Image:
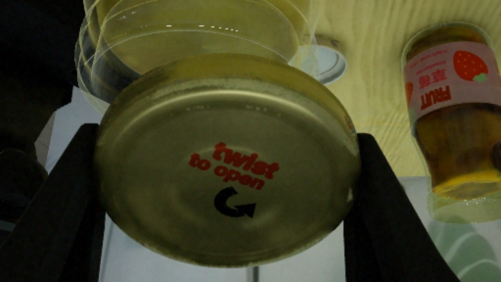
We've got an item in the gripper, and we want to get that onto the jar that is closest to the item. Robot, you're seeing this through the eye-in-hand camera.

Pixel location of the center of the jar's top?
[198, 97]

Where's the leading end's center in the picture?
[228, 164]

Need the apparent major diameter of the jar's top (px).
240

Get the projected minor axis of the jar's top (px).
121

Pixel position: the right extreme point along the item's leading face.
[355, 170]

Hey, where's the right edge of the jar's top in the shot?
[314, 103]

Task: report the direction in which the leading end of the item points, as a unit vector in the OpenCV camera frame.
[-0.01, -0.65, 0.76]

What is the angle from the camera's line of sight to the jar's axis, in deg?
60

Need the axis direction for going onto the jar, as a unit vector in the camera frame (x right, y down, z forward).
[0.01, -0.90, 0.43]

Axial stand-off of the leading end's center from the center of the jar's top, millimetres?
12.5 mm

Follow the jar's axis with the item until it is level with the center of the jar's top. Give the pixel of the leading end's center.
[229, 113]

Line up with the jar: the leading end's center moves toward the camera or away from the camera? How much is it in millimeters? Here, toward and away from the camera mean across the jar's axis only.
6.3 mm toward

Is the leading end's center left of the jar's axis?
No

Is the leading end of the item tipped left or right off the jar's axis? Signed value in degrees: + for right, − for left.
1

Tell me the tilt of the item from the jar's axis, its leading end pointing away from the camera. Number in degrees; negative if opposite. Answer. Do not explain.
25

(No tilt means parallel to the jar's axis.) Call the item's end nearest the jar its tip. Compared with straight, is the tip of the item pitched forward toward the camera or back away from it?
The tip is pitched back away from the camera.

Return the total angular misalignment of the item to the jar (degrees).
25
